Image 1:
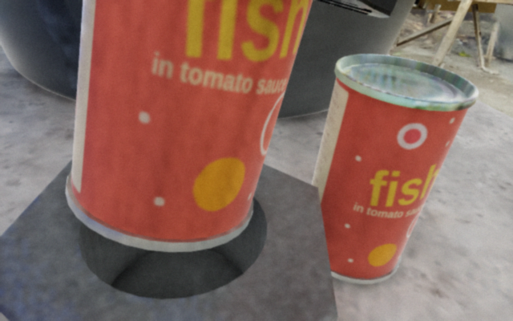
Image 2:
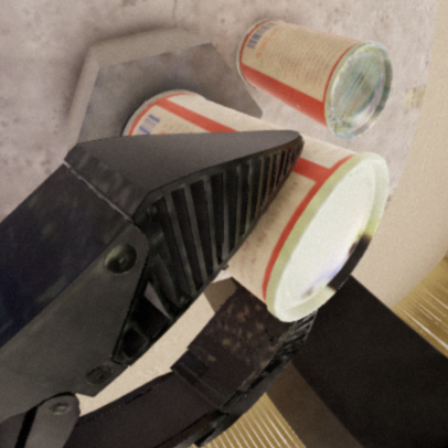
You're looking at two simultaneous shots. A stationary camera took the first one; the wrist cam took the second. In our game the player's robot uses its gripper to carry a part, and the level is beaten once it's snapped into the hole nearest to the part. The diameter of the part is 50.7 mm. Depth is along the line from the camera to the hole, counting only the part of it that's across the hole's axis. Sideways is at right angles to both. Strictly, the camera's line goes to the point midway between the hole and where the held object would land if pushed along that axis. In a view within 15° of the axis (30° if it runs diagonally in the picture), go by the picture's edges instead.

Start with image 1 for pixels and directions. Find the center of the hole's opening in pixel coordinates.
(178, 220)
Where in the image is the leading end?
(165, 193)
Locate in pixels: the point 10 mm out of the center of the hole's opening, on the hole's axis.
(177, 193)
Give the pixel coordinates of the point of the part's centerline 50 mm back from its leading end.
(200, 11)
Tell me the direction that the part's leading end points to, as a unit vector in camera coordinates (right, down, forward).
[-0.26, 0.88, 0.39]
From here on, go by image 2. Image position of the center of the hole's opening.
(173, 142)
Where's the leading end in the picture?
(172, 144)
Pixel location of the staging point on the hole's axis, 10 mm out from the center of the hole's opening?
(180, 152)
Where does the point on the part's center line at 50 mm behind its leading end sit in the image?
(248, 192)
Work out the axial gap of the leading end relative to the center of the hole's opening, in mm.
7.8 mm
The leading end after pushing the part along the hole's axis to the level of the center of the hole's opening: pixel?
(167, 137)
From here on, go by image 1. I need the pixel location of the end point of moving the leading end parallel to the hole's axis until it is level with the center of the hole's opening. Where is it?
(166, 213)
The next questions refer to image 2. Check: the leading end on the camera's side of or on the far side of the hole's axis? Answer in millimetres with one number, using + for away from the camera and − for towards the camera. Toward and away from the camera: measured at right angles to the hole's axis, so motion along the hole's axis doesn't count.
-4.5
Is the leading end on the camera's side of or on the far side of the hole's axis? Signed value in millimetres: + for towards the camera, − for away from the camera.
4.5
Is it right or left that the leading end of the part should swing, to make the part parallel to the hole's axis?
Right
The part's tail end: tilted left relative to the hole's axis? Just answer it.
No
